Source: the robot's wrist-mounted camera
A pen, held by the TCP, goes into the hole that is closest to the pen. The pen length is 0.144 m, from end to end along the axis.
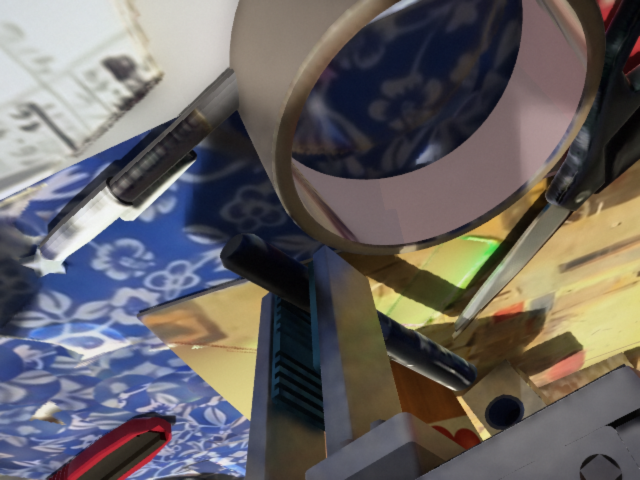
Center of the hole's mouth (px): [504, 412]
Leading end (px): [464, 377]
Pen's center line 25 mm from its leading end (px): [436, 362]
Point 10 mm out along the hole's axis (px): [498, 409]
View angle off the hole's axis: 20°
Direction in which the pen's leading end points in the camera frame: [0.67, 0.45, 0.59]
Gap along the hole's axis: 8.56 cm
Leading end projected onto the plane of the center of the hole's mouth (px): [520, 410]
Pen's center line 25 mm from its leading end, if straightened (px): [442, 365]
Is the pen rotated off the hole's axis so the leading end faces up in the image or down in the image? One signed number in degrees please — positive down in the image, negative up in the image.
0
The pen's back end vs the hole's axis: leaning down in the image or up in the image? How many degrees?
0°
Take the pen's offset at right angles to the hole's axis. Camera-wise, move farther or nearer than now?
Farther
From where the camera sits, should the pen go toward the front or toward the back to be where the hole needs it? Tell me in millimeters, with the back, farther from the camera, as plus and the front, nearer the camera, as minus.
+7.7 mm
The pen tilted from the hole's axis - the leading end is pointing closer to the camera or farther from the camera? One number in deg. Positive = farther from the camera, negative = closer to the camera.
-7
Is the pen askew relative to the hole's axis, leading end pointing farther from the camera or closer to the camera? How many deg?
7° closer
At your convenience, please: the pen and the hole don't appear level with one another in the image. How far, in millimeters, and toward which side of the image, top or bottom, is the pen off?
Toward the top, 5.8 mm
